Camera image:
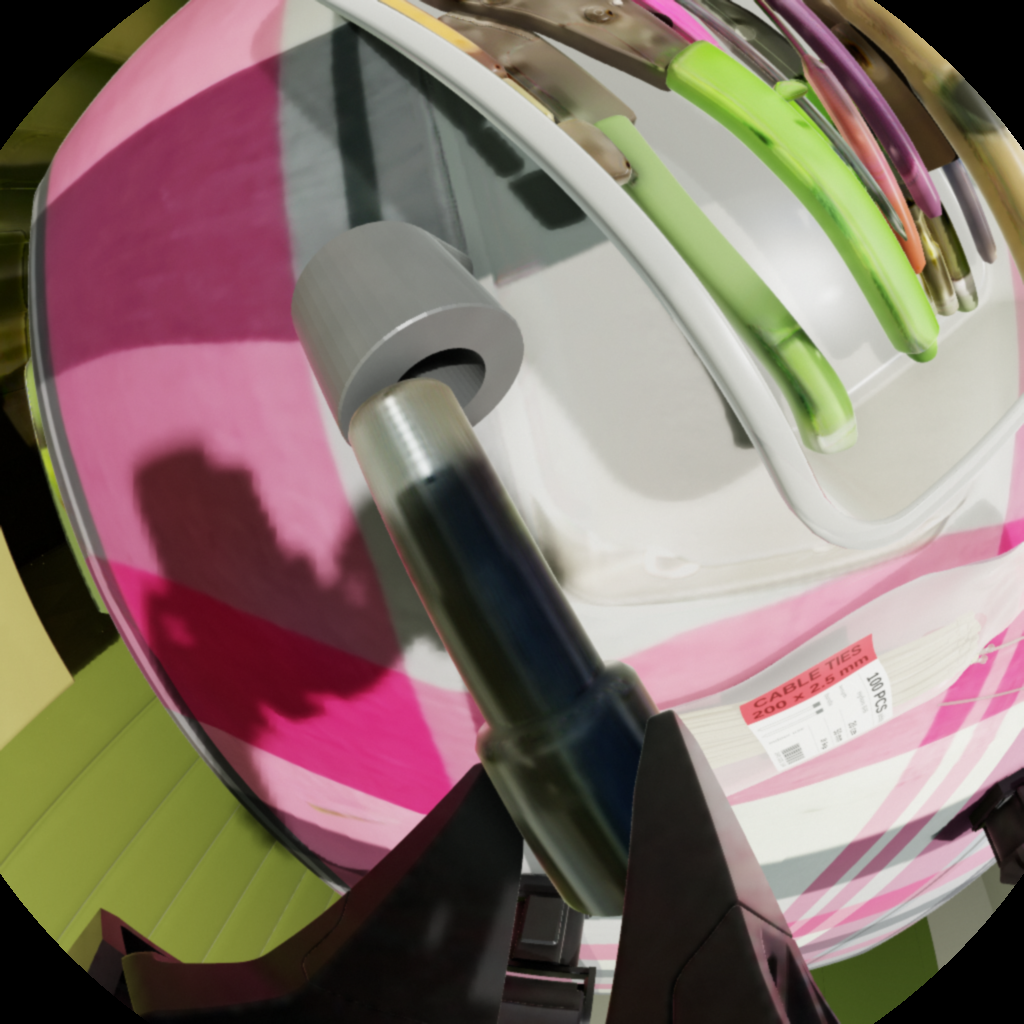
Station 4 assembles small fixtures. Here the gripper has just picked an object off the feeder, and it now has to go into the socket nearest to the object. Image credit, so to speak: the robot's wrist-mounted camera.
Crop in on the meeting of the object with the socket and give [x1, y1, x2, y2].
[80, 240, 680, 840]
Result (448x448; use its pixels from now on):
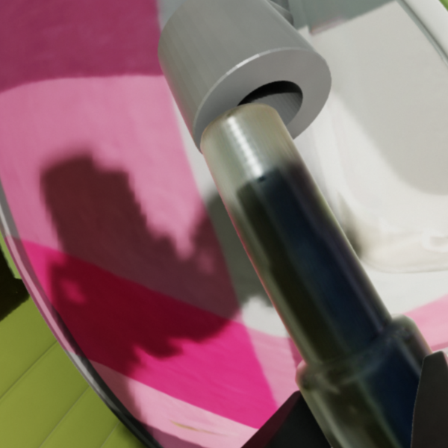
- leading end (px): [237, 127]
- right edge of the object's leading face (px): [274, 107]
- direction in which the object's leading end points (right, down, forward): [-0.47, -0.87, 0.17]
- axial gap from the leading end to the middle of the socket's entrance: 2.9 mm
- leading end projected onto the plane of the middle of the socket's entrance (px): [233, 120]
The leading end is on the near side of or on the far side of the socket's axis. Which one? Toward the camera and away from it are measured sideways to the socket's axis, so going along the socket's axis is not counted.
near side
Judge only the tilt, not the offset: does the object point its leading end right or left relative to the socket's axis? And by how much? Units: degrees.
right, 5 deg
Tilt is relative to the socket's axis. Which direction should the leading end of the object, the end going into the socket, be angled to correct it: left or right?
left
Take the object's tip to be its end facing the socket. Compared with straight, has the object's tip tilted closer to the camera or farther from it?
Closer to the camera.
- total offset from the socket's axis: 10.1 mm
